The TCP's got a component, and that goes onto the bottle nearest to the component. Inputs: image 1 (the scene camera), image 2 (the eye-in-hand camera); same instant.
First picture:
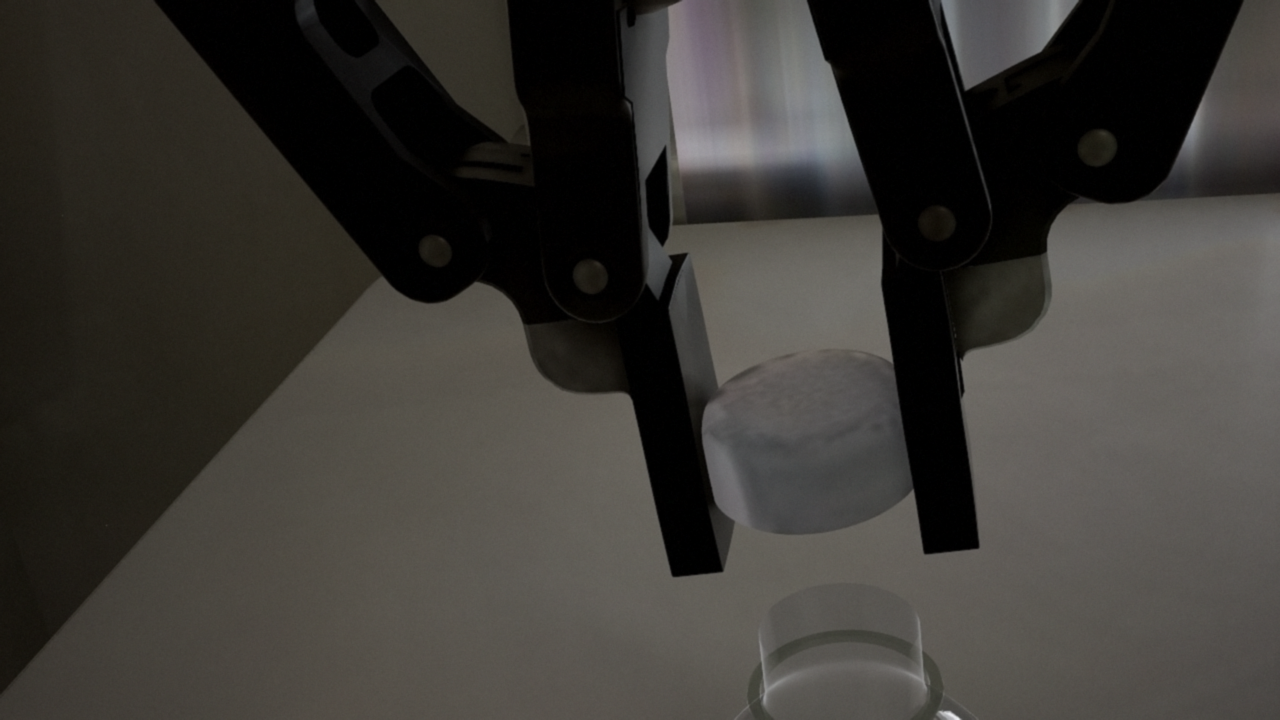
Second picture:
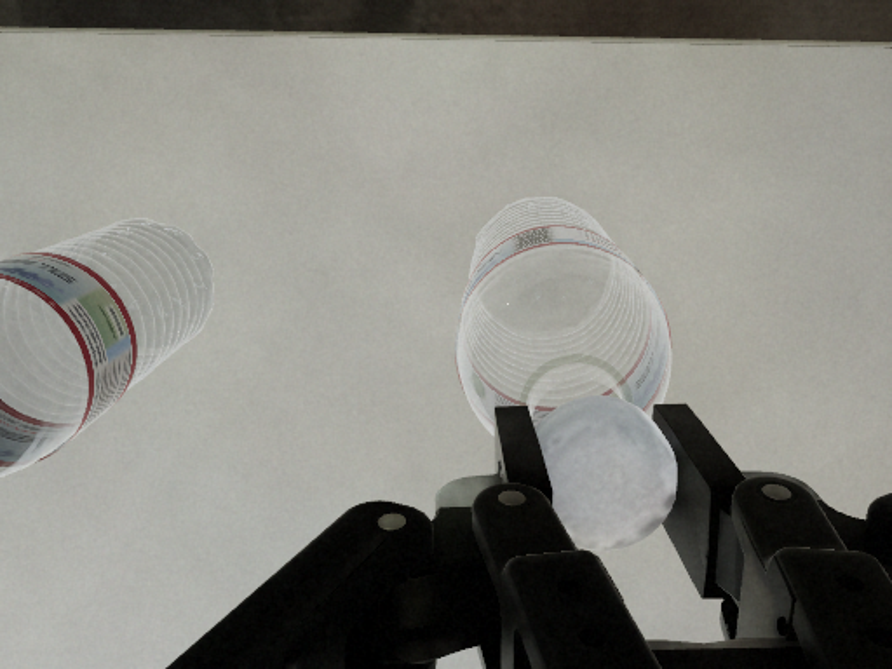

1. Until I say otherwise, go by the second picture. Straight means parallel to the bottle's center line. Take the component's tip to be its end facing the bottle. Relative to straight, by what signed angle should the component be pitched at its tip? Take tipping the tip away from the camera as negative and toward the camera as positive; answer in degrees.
+2°
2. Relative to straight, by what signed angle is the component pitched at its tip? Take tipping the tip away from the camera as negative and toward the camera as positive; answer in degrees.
-2°
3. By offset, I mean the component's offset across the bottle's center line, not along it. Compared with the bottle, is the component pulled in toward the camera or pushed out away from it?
Pulled in
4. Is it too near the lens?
Yes
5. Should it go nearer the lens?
No
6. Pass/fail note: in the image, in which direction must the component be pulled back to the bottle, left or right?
Left
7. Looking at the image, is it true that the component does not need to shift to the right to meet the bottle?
Yes
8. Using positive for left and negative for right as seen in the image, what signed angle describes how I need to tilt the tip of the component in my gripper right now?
-6°
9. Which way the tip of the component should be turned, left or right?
It should be turned to the right.
